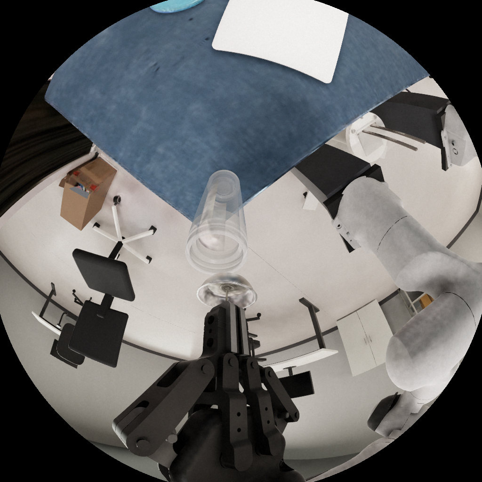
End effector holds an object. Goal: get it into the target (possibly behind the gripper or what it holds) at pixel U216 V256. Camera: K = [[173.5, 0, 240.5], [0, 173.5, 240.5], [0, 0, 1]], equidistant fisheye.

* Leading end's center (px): (227, 282)
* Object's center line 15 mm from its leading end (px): (226, 298)
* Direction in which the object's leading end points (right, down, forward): [0.01, -0.69, 0.73]
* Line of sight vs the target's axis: 45°
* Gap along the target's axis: 34.3 mm
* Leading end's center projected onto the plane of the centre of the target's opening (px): (227, 253)

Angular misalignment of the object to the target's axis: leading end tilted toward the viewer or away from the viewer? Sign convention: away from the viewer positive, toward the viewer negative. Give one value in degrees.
-4

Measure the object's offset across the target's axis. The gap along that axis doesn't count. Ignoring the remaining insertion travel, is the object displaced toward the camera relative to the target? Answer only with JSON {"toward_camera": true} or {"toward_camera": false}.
{"toward_camera": true}

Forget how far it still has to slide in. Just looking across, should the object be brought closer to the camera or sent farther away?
farther away

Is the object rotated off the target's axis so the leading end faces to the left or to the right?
Right

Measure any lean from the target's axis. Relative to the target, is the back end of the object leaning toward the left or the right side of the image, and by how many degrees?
Toward the left side, 4 degrees

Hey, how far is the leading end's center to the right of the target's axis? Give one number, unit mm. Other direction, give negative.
+10.7

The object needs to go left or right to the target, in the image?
Left
